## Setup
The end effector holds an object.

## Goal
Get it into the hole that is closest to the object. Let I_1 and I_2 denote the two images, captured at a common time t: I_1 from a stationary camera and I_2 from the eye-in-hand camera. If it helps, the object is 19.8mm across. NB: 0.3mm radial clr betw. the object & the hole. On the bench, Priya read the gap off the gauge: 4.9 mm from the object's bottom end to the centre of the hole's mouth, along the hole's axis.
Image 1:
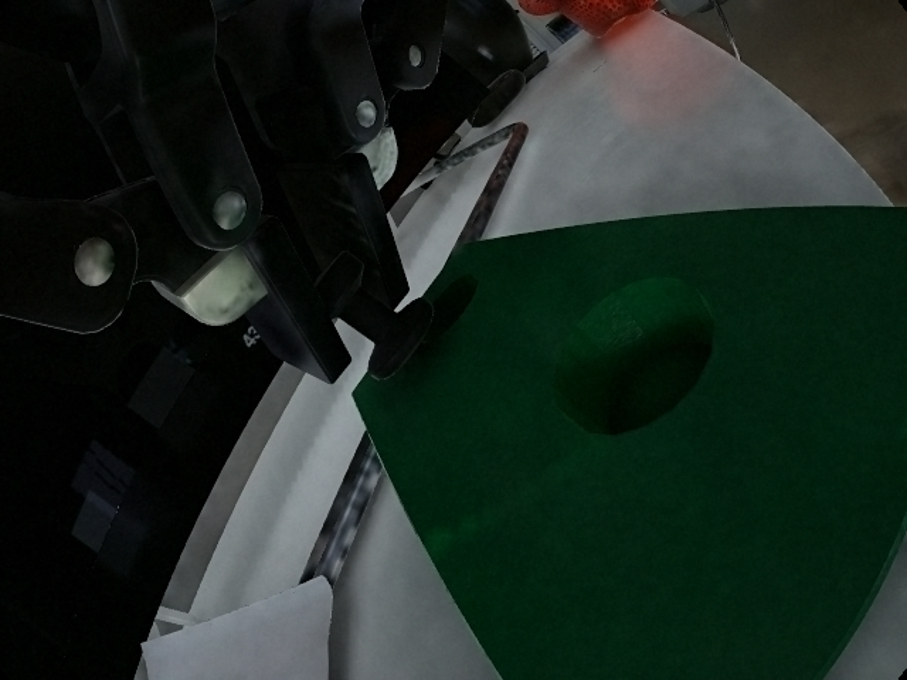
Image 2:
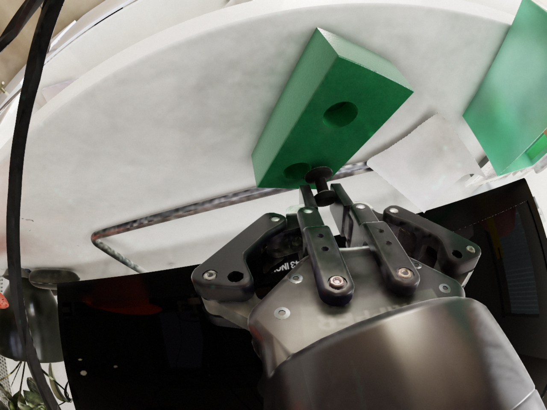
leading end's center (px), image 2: (318, 173)
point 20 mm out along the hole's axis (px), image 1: (380, 253)
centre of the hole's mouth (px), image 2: (297, 171)
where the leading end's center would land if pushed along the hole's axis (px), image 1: (422, 355)
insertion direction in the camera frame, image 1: [0.72, 0.57, 0.39]
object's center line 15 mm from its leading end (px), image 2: (323, 192)
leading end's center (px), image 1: (405, 342)
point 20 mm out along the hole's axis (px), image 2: (304, 196)
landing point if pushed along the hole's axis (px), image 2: (316, 167)
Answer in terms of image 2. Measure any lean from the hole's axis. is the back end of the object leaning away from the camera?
yes
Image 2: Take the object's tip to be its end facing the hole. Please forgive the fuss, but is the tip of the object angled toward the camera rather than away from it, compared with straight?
Yes
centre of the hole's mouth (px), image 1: (446, 307)
